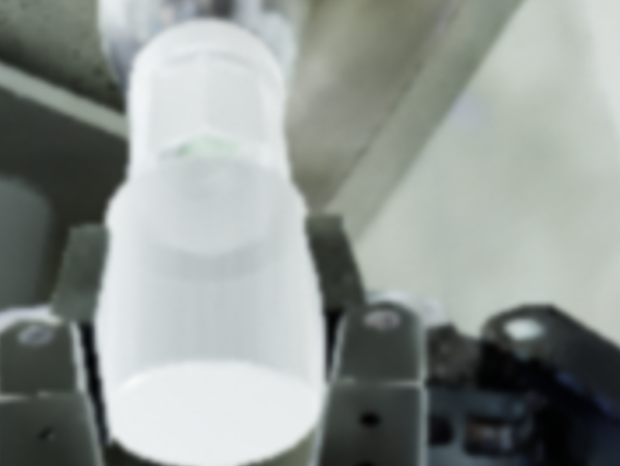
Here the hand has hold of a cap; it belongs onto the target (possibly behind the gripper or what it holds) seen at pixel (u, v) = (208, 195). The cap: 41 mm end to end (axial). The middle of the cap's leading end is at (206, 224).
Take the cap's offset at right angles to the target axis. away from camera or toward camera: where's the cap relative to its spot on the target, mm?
away from camera, 1.6 mm
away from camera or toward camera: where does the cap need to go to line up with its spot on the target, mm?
toward camera, 1.6 mm
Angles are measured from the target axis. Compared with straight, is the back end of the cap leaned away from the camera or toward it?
Away from the camera
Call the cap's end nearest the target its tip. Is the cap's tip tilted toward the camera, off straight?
Yes.
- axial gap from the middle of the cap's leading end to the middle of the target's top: 6.6 mm
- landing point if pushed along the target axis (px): (206, 202)
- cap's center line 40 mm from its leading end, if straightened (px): (210, 389)
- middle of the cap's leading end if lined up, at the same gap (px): (209, 217)
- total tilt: 10°
